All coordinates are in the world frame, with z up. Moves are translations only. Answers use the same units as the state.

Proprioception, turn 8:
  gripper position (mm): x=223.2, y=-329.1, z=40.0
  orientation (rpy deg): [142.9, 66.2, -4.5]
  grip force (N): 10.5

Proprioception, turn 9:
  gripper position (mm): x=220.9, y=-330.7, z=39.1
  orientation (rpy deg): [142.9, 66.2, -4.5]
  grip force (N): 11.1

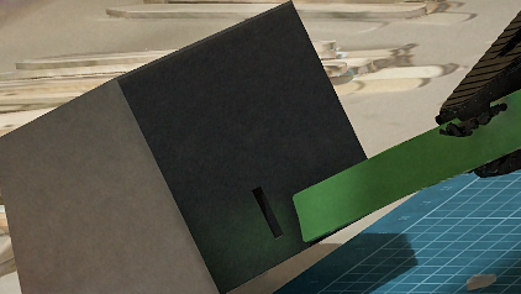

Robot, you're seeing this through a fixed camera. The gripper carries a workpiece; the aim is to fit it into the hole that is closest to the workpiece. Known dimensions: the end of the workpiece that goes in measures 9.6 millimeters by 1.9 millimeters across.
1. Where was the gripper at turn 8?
x=223.2, y=-329.1, z=40.0
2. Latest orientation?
[142.9, 66.2, -4.5]
